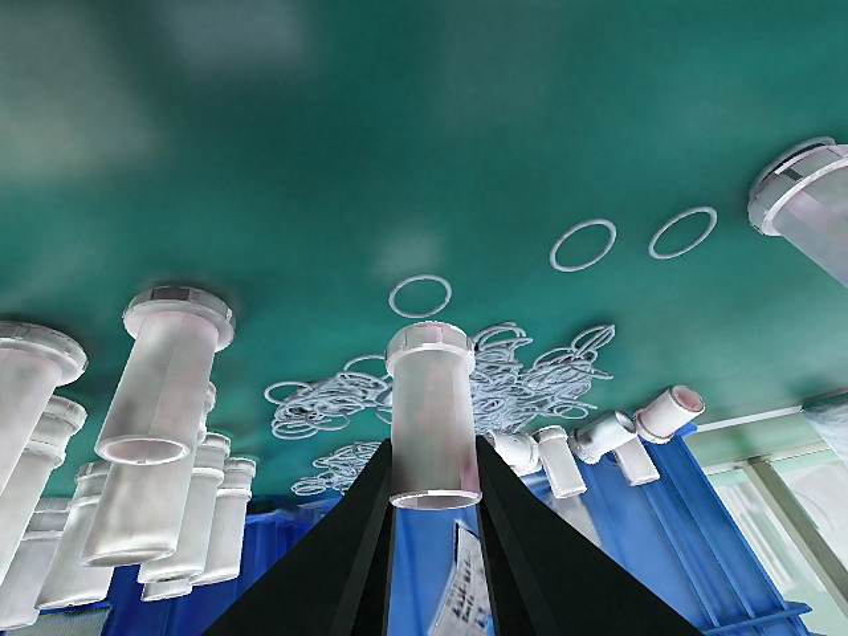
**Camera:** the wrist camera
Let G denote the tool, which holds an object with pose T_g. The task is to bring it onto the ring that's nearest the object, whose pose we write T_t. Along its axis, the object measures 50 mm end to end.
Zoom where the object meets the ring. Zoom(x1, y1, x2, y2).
zoom(270, 160, 630, 520)
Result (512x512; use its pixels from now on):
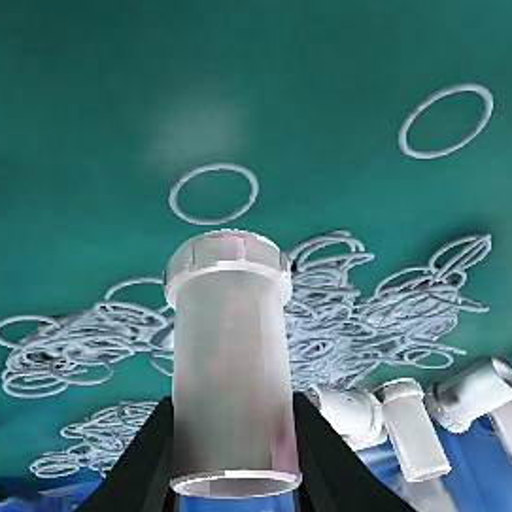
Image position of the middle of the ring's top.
[214, 197]
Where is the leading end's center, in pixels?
[227, 259]
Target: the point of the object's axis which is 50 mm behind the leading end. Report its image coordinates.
[235, 485]
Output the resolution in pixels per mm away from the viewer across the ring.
2.4
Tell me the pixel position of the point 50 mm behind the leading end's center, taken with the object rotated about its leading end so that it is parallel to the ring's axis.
[278, 479]
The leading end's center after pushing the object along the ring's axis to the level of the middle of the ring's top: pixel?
[213, 201]
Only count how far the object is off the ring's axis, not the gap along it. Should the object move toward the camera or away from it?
toward
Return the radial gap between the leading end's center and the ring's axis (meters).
0.0017 m
